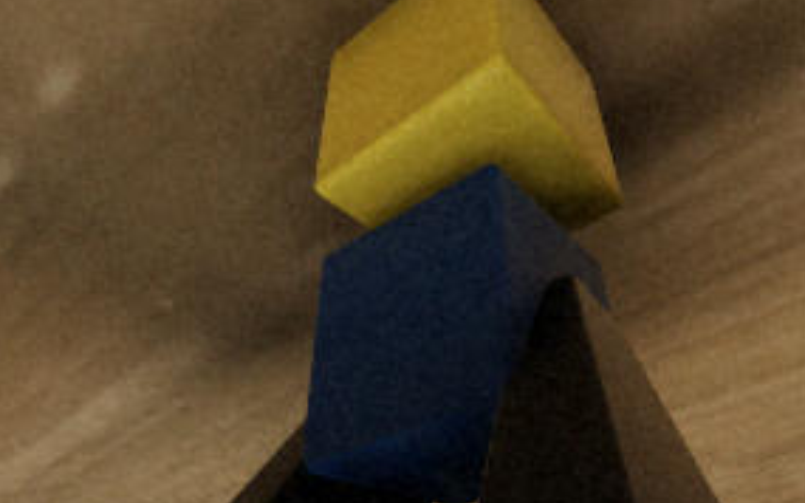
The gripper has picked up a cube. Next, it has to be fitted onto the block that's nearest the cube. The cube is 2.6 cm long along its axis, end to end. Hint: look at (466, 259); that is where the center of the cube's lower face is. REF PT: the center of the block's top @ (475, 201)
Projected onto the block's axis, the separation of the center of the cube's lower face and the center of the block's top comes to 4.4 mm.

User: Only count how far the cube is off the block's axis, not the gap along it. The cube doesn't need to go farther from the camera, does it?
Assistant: No, it doesn't.
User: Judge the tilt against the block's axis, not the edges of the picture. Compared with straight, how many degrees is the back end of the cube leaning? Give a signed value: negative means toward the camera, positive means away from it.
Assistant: +3°
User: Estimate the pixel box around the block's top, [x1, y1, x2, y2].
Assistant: [308, 56, 629, 294]
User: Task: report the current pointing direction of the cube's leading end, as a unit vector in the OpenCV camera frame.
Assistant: [-0.06, -0.84, 0.53]
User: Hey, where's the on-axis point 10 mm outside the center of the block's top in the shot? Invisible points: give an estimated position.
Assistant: (480, 267)
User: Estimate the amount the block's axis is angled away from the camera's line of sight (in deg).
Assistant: 46°
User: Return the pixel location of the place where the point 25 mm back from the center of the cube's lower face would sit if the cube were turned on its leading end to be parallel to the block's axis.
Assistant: (477, 456)
